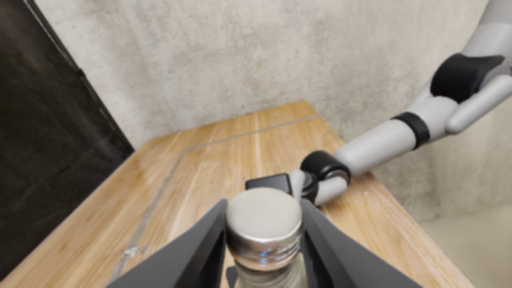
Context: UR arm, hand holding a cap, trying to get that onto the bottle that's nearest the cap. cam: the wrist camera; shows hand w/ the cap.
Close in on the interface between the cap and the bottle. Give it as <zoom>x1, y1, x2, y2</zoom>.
<zoom>180, 138, 330, 288</zoom>
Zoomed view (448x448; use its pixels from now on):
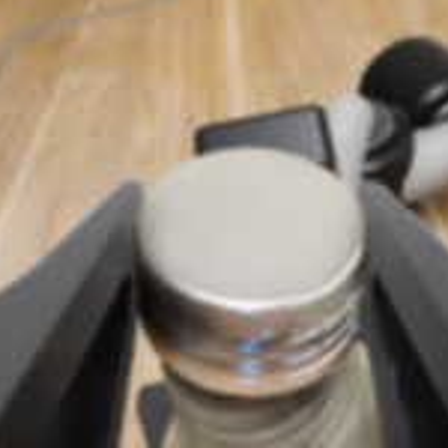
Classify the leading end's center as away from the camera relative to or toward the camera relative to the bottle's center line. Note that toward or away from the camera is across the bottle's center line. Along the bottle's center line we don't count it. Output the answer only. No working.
Toward
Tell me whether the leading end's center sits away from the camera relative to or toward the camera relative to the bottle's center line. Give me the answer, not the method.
Toward
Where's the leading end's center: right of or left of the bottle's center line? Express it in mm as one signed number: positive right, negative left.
2.8
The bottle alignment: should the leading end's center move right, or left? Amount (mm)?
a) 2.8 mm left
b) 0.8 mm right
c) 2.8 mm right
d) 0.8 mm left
a
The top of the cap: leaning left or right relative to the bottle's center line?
Right
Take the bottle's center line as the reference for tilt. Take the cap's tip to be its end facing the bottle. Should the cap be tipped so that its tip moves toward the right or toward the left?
Its tip should move toward the right.
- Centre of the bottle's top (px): [242, 315]
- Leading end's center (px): [250, 290]
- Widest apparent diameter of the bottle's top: 182 px
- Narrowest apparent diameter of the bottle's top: 146 px
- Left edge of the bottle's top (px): [156, 350]
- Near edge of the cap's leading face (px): [285, 392]
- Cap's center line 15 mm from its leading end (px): [250, 223]
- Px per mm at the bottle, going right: 5.5
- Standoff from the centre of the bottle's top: 10.2 mm
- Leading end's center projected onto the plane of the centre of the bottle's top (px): [263, 330]
